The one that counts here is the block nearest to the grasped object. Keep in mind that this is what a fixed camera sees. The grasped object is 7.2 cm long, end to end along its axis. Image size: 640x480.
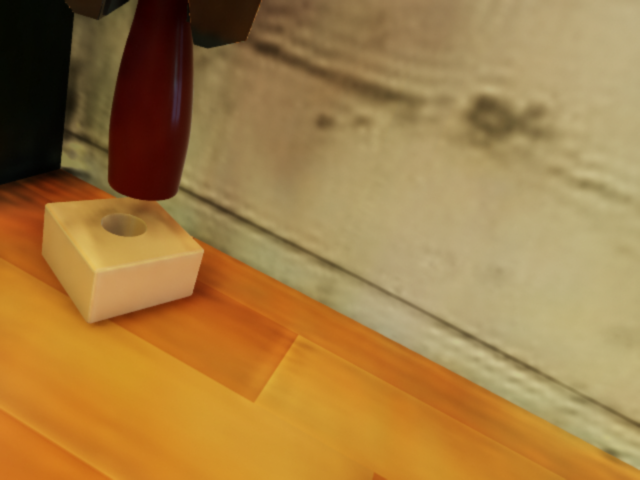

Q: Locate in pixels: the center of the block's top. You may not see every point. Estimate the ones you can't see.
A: (127, 226)

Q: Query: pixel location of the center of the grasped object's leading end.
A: (144, 186)

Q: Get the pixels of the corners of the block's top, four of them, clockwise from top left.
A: (43, 202), (151, 194), (206, 250), (94, 271)

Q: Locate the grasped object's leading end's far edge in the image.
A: (146, 172)

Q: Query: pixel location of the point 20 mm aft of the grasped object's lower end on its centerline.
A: (153, 111)

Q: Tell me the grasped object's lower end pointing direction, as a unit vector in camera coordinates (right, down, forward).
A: [-0.29, 0.84, 0.46]

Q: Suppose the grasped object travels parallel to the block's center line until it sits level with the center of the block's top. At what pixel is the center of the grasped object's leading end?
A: (137, 220)

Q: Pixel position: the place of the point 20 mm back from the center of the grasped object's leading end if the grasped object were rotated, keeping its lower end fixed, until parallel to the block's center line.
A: (157, 113)

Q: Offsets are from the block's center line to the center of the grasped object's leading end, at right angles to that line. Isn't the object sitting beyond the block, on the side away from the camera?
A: Yes

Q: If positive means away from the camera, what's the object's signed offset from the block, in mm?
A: +4.1 mm

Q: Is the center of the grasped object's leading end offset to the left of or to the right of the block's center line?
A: Right

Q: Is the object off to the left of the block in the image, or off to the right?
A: It's off to the right.
